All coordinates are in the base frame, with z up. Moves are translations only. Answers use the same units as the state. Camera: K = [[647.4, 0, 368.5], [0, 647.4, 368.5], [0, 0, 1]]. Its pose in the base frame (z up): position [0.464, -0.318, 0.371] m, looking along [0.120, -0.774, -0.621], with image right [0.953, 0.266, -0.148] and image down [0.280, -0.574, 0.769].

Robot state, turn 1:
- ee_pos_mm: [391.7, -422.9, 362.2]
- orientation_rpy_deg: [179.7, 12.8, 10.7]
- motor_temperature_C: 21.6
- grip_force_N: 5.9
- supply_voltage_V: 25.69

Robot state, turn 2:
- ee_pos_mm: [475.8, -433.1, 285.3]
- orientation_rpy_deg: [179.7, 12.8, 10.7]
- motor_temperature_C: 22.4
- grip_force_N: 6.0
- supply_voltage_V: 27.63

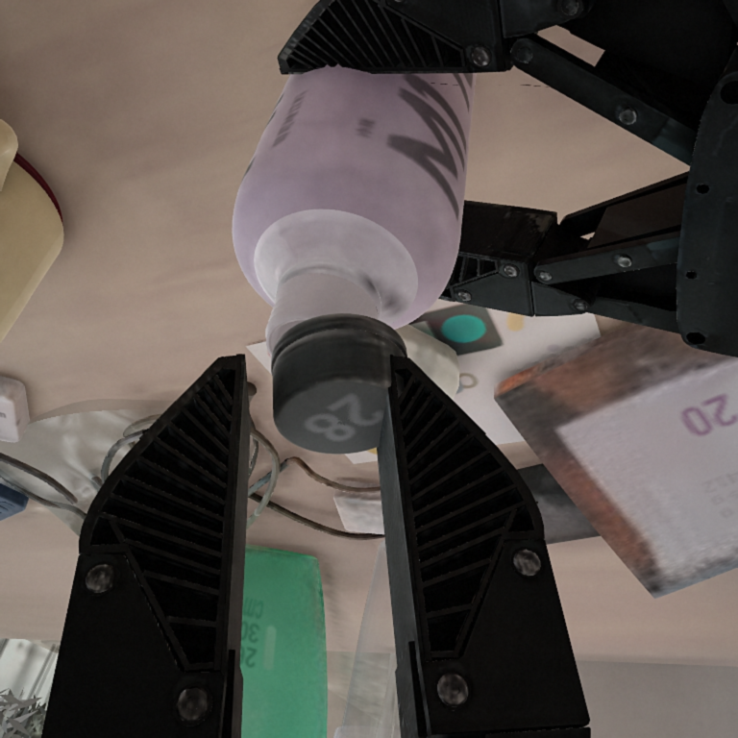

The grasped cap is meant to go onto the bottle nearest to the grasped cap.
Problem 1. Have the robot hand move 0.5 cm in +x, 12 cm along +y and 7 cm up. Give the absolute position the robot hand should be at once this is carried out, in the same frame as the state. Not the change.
[480.8, -313.1, 355.3]
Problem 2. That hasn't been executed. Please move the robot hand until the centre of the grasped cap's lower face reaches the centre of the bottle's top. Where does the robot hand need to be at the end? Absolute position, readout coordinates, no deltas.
[470.5, -438.2, 281.4]
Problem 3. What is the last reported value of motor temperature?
22.4 C
